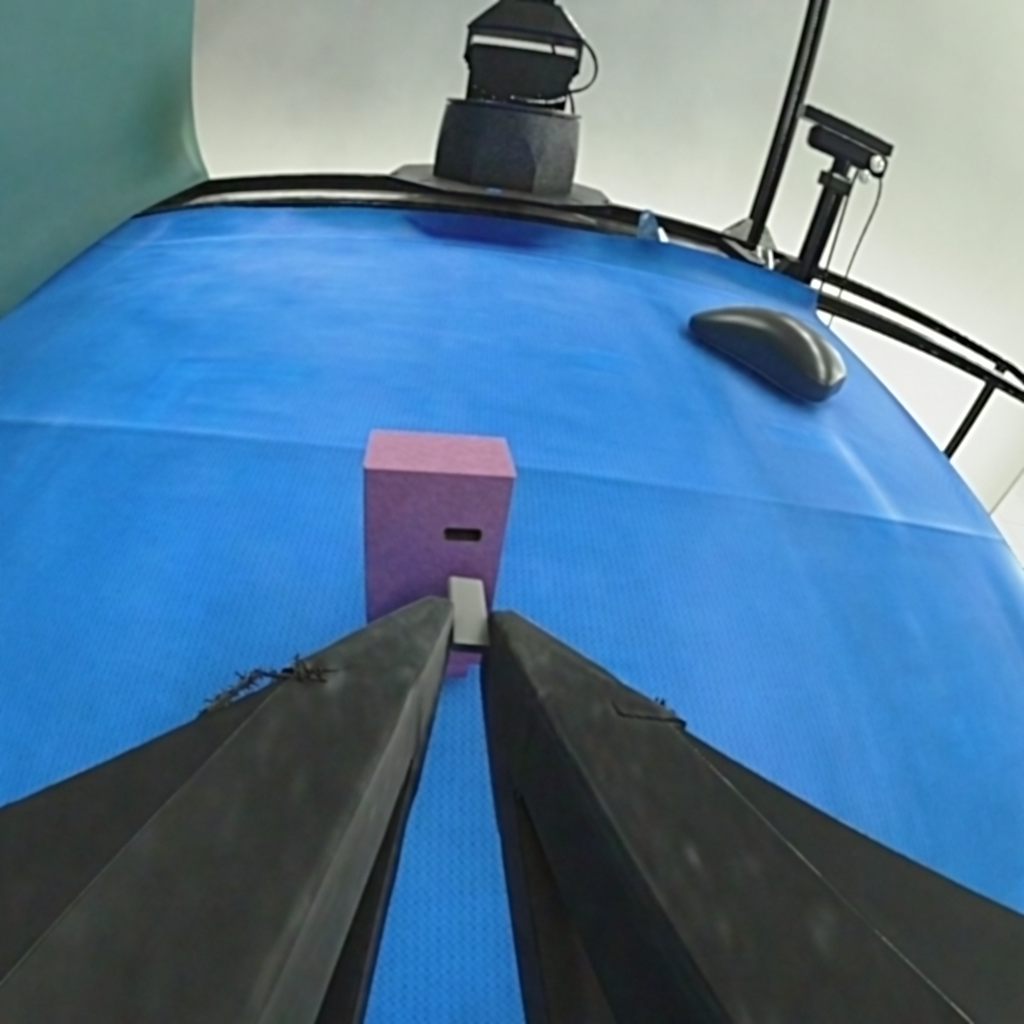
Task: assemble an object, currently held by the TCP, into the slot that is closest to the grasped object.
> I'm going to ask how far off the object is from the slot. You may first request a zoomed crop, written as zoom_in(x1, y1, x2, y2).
zoom_in(340, 440, 540, 640)
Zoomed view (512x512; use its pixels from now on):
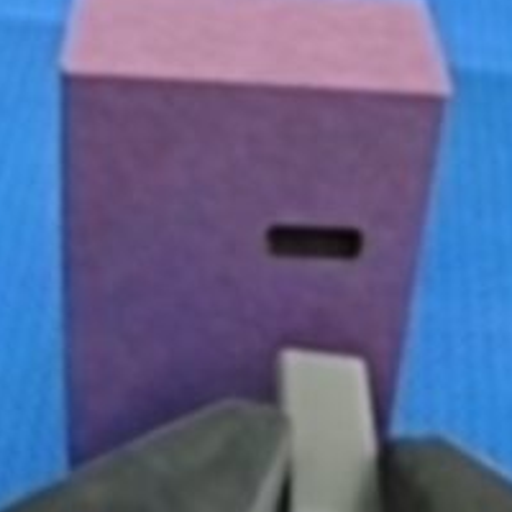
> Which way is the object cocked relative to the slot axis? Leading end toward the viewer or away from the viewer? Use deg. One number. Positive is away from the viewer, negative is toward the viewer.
+1.2
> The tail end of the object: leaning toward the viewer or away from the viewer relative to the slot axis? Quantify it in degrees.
1.2° toward
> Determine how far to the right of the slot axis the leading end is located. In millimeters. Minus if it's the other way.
-0.5
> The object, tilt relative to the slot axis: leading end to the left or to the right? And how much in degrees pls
0.8° right
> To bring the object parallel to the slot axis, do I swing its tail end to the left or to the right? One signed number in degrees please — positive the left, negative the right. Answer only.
-0.8
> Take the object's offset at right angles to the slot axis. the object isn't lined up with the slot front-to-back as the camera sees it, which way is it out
back, away from the camera
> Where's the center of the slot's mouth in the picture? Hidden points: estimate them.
(314, 242)
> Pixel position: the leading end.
(319, 365)
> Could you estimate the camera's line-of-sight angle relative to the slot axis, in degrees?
35.1
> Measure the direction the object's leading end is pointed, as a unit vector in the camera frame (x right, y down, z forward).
[-0.13, -0.52, 0.85]
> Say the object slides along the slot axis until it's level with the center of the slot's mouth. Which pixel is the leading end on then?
(310, 283)
